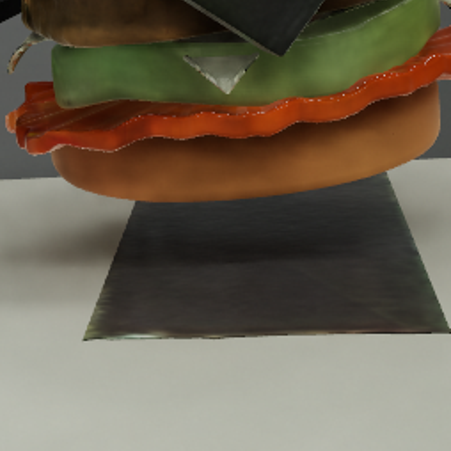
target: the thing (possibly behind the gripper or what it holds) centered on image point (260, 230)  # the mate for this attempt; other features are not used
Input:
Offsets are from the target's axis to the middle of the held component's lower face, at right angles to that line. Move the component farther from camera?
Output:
No
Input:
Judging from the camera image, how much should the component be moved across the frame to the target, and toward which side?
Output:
3.3 mm toward the right
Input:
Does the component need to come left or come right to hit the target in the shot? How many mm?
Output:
Right, 3.3 mm
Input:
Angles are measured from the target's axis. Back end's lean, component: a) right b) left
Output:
b
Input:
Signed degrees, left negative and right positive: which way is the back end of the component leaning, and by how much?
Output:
-2°
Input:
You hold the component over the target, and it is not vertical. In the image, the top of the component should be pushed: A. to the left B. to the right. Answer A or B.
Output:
B
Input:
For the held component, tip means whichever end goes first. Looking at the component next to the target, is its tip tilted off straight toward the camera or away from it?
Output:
Its tip is tilted off away from the camera.
